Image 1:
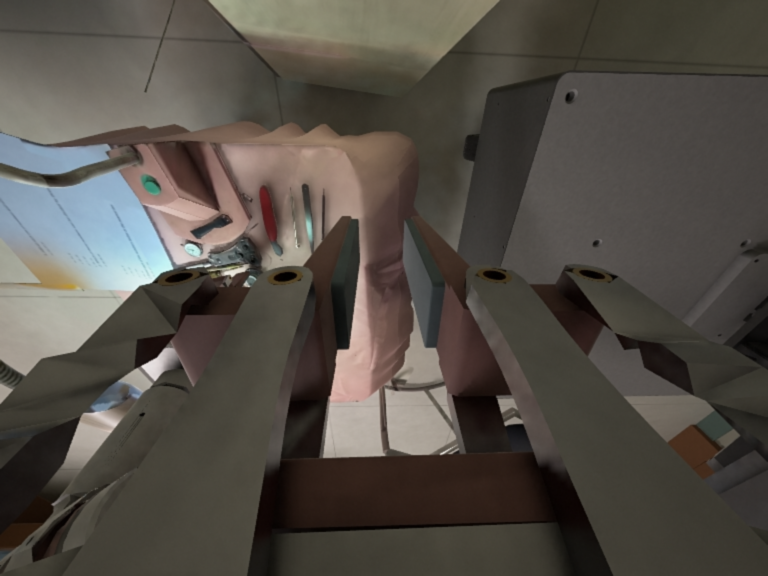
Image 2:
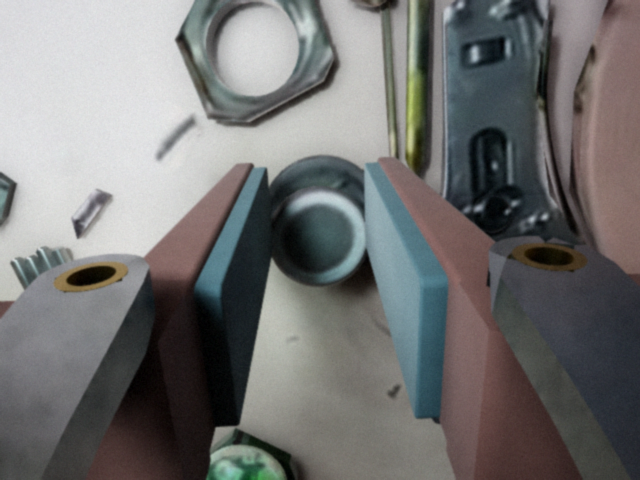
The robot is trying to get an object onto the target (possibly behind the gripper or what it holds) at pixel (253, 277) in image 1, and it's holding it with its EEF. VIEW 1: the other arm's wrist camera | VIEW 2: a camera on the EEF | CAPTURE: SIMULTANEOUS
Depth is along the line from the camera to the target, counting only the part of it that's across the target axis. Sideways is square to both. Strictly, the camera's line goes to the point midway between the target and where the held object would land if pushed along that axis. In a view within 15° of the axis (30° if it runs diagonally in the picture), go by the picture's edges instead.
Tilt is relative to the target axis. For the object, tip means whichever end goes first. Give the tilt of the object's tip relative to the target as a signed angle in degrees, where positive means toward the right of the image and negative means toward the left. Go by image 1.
+6.4°
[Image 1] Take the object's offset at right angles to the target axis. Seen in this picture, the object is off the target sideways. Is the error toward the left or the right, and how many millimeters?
Toward the right, 1.2 mm
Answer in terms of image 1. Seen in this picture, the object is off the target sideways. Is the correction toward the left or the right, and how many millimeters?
Toward the left, 1.2 mm
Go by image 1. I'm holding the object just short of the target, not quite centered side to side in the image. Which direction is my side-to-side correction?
Leftward.
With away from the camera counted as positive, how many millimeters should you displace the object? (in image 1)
1.1 mm
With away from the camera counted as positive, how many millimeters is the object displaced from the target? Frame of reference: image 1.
-1.1 mm
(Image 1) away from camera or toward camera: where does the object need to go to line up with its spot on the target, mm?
away from camera, 1.1 mm
